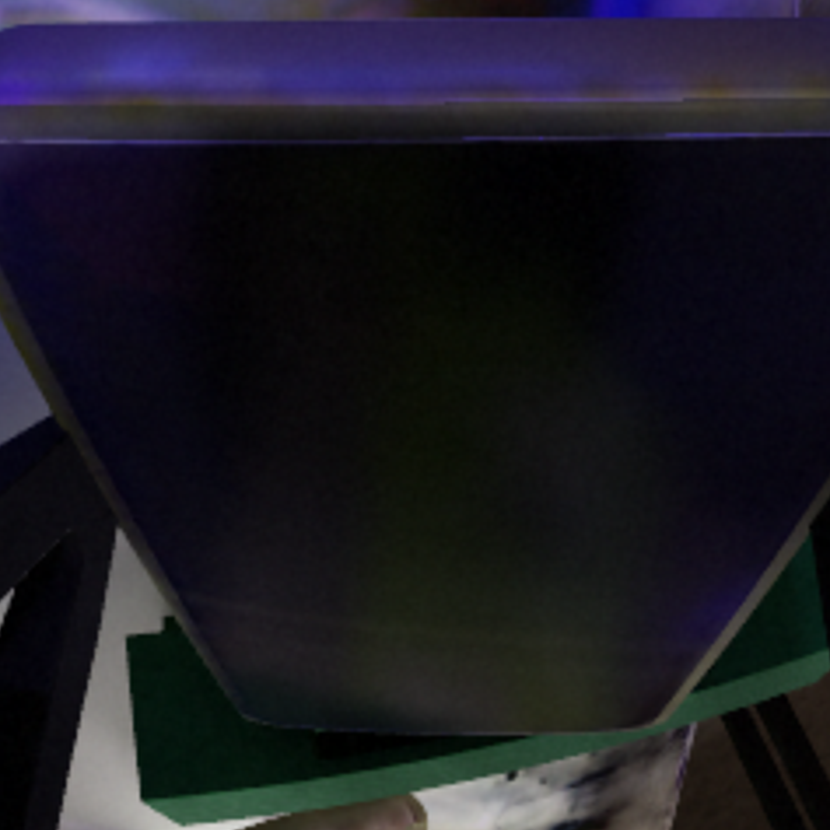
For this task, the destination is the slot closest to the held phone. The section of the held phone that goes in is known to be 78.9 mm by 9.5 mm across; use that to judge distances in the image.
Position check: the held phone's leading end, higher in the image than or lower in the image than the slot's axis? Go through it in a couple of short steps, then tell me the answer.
Leading end at (453, 713), slot at (515, 697)
Gap along the axis ≈ 0.1 mm
Pushed straight in, it lands at (453, 713)
Its miss has a component of 13.6 px toward the bottom of the picture
Scale that way ≈ 4.85 px/mm
Offset = 13.6 / 4.85 = 2.8 mm
Final answer: lower
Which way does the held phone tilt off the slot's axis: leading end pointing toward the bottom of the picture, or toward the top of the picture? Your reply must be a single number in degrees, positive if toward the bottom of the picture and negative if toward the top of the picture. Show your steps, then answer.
Leading end at (453, 713)
50 mm back along its center line: (459, 634)
If it were straight, that would be at (454, 637)
The difference has a component of 2.8 px toward the top of the picture
At about 6.19 px/mm, that's 2.8 / 6.19 = 0.5 mm
Its back end leans asin(0.5 / 50) = 1° that way, so its leading end points toward the bottom of the picture
Final answer: +1
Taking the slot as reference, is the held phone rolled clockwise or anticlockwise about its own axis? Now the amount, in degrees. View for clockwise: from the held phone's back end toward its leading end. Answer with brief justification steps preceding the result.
Across its leading end, its midline runs from (269, 704) to (636, 710)
Matched to the slot, that would run from (270, 744) to (629, 671)
So it's rolled about 14° clockwise
Final answer: 14° clockwise
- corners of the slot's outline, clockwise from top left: (305, 713), (702, 623), (718, 668), (313, 762)
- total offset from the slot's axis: 12.3 mm
